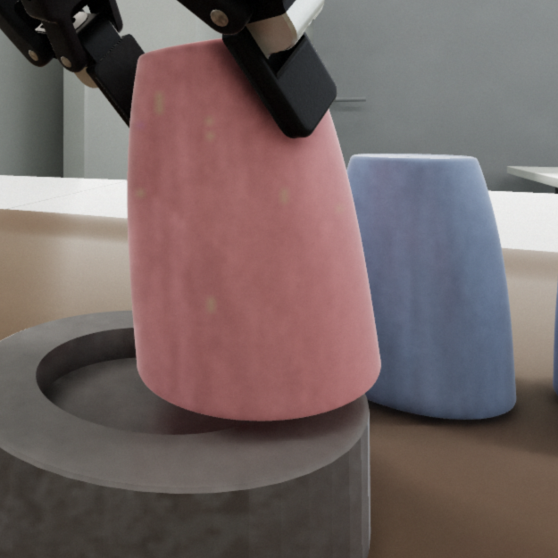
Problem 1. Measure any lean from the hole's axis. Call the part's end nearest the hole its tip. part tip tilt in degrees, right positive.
6

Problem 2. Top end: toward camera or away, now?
toward

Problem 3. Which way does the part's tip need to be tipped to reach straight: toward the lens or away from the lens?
Toward the lens, by 4°.

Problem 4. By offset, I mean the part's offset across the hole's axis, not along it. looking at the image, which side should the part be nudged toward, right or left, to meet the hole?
left
